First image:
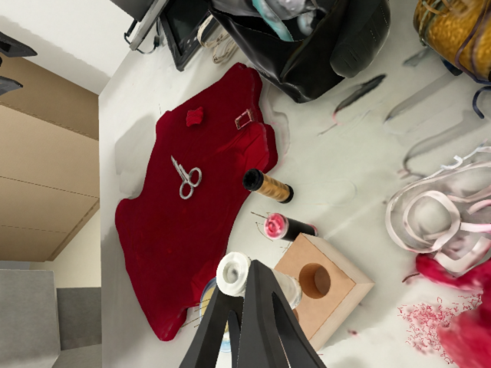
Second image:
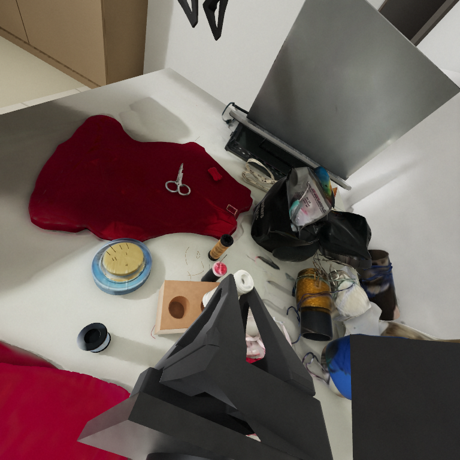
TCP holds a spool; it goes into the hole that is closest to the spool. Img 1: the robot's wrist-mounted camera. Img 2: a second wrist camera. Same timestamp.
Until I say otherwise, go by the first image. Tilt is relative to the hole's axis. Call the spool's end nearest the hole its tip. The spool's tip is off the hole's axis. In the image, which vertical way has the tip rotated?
Down
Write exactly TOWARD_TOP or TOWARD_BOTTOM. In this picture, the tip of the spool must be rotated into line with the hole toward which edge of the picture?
TOWARD_TOP
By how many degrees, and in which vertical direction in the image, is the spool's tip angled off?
11° down
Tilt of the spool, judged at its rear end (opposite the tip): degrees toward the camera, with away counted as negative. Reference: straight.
5°
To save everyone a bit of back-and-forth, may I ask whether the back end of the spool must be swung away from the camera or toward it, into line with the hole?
Away
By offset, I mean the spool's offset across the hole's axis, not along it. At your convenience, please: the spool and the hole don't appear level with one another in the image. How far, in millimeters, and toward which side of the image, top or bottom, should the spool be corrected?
Toward the top, 6.6 mm
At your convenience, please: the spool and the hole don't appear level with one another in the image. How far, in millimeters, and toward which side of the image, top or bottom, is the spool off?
Toward the bottom, 6.6 mm
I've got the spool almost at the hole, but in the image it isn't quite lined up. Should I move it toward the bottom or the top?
top
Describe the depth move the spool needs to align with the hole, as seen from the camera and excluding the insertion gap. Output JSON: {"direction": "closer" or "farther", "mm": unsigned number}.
{"direction": "closer", "mm": 6.2}
